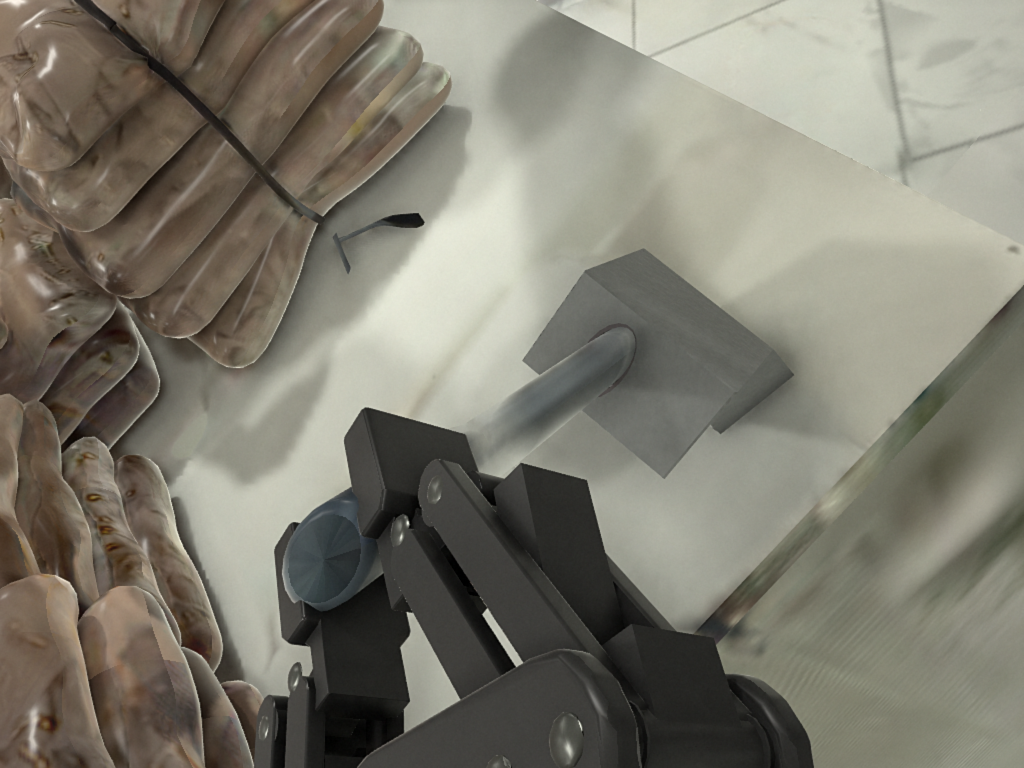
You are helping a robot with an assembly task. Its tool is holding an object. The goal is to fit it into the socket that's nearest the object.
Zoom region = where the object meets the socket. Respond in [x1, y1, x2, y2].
[490, 280, 680, 470]
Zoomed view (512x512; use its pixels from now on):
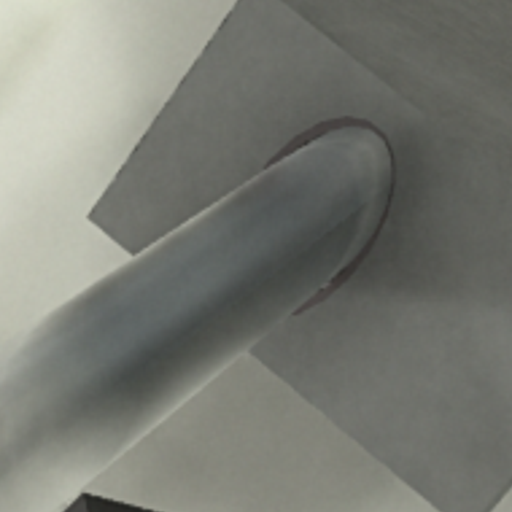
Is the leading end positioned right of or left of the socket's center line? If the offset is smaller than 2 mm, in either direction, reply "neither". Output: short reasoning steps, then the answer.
Leading end at (324, 208), socket at (309, 219)
Gap along the axis ≈ 3.3 mm
Pushed straight in, it lands at (334, 201)
Its miss has a component of 24.5 px right
Scale that way ≈ 9.41 px/mm
Offset = 24.5 / 9.41 = 2.6 mm
Final answer: Right
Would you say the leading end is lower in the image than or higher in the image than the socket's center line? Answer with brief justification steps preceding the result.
Leading end at (324, 208), socket at (309, 219)
Gap along the axis ≈ 3.3 mm
Pushed straight in, it lands at (334, 201)
Its miss has a component of 19.5 px up in the image
Scale that way ≈ 9.57 px/mm
Offset = 19.5 / 9.57 = 2.0 mm
Final answer: Higher
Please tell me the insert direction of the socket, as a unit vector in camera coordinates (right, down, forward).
[0.41, -0.23, 0.88]
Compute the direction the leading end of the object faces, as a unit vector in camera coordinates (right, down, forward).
[0.39, -0.24, 0.89]
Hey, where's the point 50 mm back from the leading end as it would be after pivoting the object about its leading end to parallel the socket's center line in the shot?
(134, 333)
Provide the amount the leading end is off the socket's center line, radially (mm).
3.3 mm
